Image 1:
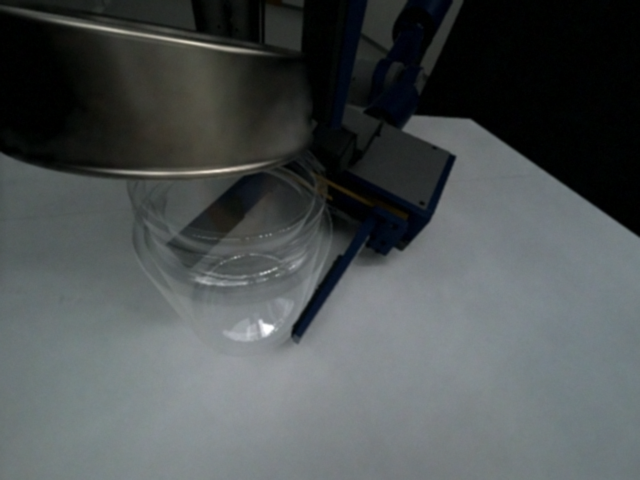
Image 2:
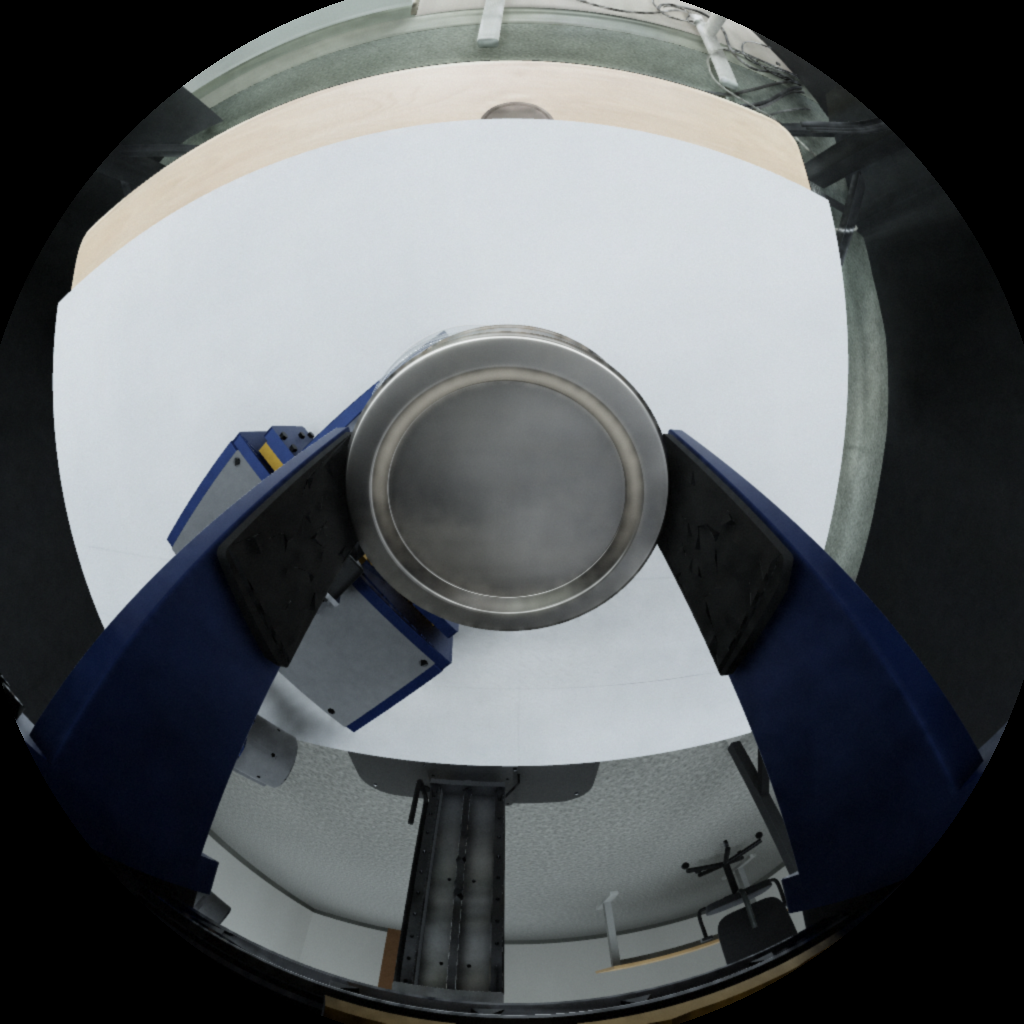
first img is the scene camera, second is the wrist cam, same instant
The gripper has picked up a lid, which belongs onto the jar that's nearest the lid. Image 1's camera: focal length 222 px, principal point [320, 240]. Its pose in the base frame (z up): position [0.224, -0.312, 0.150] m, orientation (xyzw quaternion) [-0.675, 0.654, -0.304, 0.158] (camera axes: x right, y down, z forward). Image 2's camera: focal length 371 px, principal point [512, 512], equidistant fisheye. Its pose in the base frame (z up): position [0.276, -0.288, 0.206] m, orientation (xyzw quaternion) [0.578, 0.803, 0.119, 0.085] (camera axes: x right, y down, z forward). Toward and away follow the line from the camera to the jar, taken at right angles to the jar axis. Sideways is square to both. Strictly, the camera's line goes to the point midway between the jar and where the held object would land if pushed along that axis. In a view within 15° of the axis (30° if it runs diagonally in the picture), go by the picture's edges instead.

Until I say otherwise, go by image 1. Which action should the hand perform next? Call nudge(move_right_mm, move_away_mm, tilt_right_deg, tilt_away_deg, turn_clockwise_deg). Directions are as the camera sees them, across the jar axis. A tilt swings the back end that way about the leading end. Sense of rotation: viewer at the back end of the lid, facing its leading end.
nudge(12.4, -7.9, -1, -11, 0)

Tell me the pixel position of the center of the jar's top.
[239, 168]

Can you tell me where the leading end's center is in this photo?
[188, 123]

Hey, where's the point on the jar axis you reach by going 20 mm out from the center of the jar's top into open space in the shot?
[233, 102]

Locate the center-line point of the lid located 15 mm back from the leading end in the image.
[173, 58]

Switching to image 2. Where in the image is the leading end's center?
[507, 473]

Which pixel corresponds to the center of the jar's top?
[463, 438]

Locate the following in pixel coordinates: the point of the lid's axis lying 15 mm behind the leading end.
[506, 499]

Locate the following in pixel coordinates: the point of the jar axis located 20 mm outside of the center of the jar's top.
[452, 447]

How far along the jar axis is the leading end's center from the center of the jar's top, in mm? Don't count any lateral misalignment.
10.2 mm

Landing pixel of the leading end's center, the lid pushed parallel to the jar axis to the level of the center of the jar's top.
[508, 466]

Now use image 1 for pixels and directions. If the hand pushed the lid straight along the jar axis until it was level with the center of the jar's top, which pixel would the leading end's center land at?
[195, 155]

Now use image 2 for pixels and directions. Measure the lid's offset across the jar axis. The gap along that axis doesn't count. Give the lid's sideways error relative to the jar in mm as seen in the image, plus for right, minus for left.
+12.4 mm

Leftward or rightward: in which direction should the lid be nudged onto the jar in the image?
Leftward
